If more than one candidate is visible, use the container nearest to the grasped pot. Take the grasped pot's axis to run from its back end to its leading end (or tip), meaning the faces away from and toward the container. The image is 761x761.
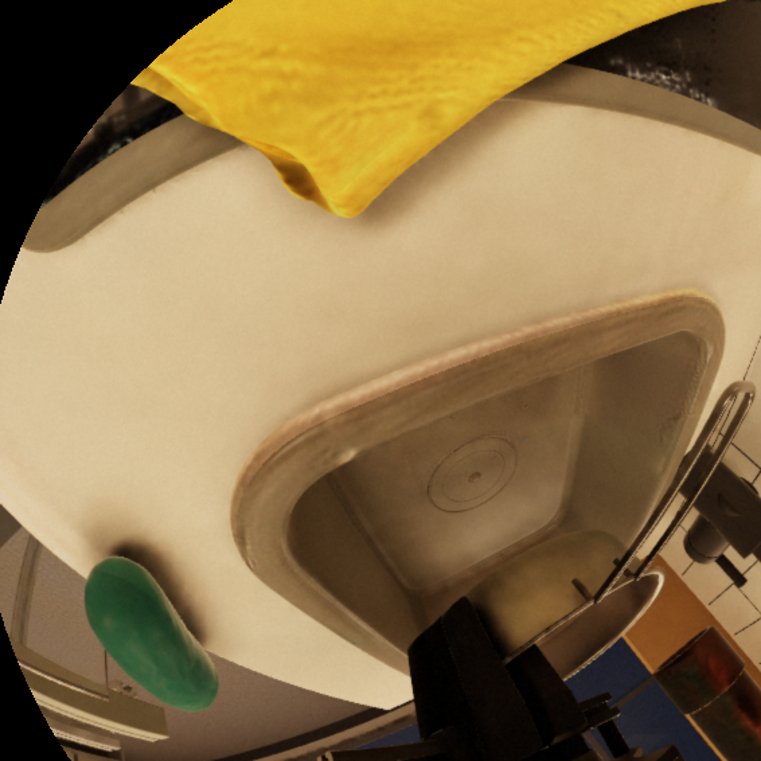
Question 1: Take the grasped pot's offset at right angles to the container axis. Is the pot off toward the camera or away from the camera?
toward the camera

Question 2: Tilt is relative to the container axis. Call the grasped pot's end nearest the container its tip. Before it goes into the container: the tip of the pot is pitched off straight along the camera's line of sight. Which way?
Away from the lens

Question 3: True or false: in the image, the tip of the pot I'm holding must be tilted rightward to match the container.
True

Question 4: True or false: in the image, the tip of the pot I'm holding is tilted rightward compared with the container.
False

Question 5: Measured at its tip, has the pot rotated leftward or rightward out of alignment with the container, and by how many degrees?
Leftward, 2°

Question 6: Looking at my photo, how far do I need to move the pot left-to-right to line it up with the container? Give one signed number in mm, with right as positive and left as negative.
+14.0 mm
